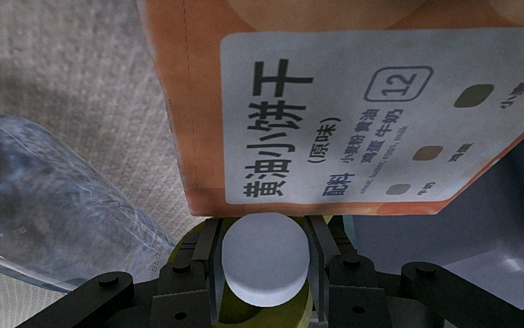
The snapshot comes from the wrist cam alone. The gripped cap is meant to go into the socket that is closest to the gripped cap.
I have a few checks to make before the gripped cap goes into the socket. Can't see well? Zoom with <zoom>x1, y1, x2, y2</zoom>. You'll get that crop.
<zoom>120, 68, 380, 328</zoom>
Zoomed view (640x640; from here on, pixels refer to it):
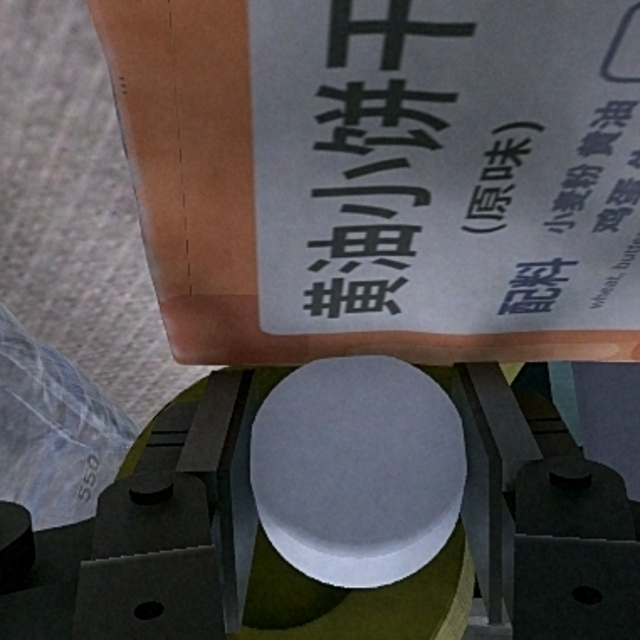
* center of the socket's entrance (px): (277, 525)
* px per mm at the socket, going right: 5.8
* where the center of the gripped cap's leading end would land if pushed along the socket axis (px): (370, 508)
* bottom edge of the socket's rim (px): (274, 630)
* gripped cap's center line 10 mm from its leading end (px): (357, 459)

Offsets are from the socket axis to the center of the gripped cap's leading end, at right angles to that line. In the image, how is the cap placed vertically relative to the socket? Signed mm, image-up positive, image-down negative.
+2.2 mm

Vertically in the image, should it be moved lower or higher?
Lower
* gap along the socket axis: 13.6 mm
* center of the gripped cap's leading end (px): (358, 487)

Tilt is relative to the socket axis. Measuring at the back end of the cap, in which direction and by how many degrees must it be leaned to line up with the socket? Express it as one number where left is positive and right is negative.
+8°

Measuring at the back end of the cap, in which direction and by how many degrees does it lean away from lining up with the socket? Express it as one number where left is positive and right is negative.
-8°
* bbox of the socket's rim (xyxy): [183, 430, 375, 630]
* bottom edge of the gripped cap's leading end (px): (359, 591)

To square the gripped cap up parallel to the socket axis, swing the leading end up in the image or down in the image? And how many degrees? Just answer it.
8° up

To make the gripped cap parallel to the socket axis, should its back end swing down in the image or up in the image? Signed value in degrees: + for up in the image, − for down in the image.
-8
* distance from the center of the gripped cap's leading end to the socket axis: 15.8 mm
